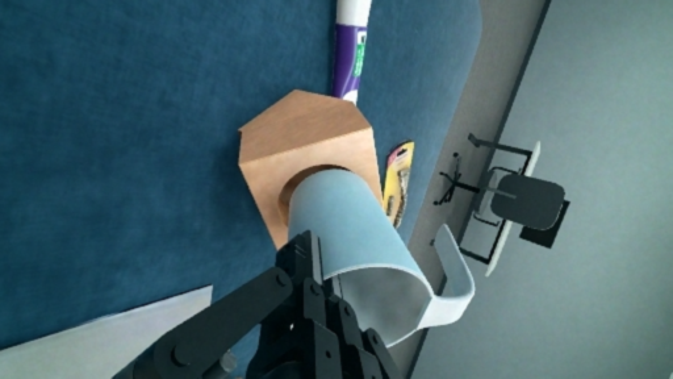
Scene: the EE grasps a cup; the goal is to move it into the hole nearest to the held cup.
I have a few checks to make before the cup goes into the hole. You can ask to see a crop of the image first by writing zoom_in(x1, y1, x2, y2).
zoom_in(180, 110, 420, 350)
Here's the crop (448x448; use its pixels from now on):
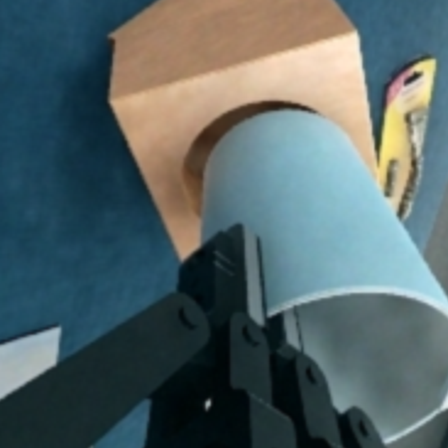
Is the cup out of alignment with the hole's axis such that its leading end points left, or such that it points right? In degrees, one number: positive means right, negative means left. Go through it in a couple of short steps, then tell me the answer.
Leading end at (281, 174)
50 mm back along its center line: (302, 257)
If it were straight, that would be at (307, 256)
The difference has a component of 5.1 px left
At about 2.81 px/mm, that's 5.1 / 2.81 = 1.8 mm
Its back end leans asin(1.8 / 50) = 2° that way, so its leading end points right
=> 2
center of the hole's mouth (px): (266, 174)
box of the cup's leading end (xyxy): [204, 108, 354, 231]
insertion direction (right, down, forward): [-0.20, -0.54, 0.81]
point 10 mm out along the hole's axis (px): (270, 188)
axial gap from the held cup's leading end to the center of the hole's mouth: 1.7 mm
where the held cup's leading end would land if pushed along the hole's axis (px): (280, 171)
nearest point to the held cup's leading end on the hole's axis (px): (266, 176)
